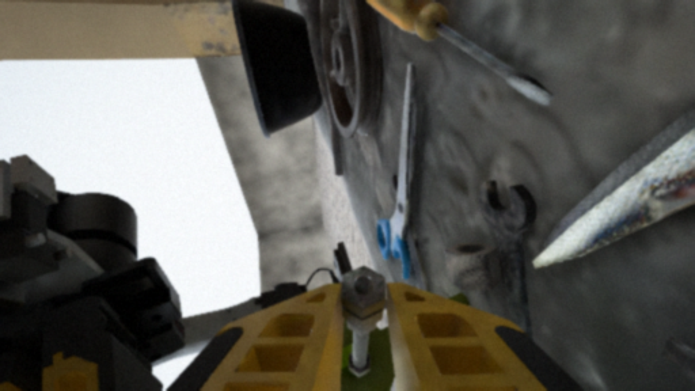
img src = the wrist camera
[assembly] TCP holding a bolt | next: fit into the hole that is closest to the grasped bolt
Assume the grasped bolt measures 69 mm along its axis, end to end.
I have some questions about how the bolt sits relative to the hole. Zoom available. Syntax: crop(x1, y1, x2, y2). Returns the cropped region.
crop(300, 251, 440, 391)
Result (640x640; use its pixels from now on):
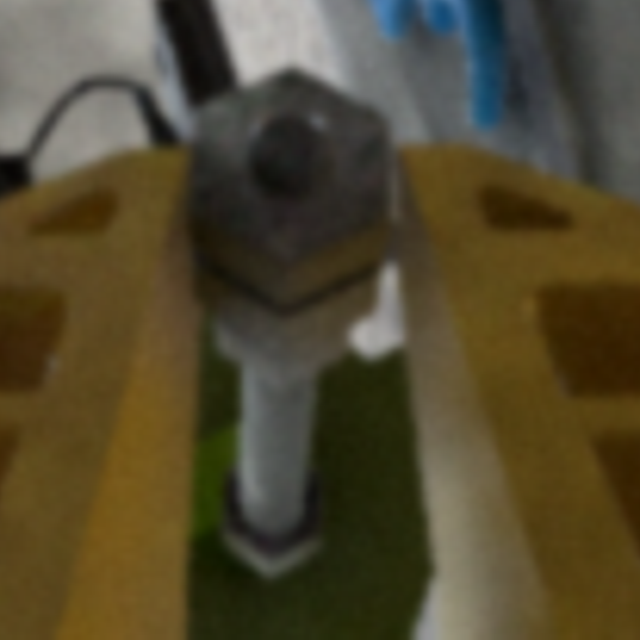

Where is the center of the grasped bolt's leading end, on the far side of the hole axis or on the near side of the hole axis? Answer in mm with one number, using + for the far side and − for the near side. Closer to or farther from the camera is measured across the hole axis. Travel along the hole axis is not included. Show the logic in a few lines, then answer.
Leading end at (272, 515), hole at (242, 498)
Gap along the axis ≈ 6.1 mm
Pushed straight in, it lands at (271, 534)
Its miss has a component of 34.4 px to the near side
Scale that way ≈ 10.69 px/mm
Offset = 34.4 / 10.69 = 3.2 mm
=> -3.2

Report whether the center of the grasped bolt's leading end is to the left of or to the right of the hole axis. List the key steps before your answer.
Leading end at (272, 515), hole at (242, 498)
Gap along the axis ≈ 6.1 mm
Pushed straight in, it lands at (271, 534)
Its miss has a component of 29.5 px right
Scale that way ≈ 9.67 px/mm
Offset = 29.5 / 9.67 = 3.1 mm
=> right

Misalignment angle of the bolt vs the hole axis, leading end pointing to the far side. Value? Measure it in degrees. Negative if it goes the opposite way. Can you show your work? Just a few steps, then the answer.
If it were straight, the bolt would be seen about 16° from end-on
It's seen about 18° from end-on
Its back end leans 18 - 16 = 2° to the far side, so its leading end points to the near side
=> -2
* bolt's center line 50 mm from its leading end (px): (283, 279)
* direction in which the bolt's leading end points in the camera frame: [0.01, 0.74, 0.68]
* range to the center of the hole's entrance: 16.0 cm
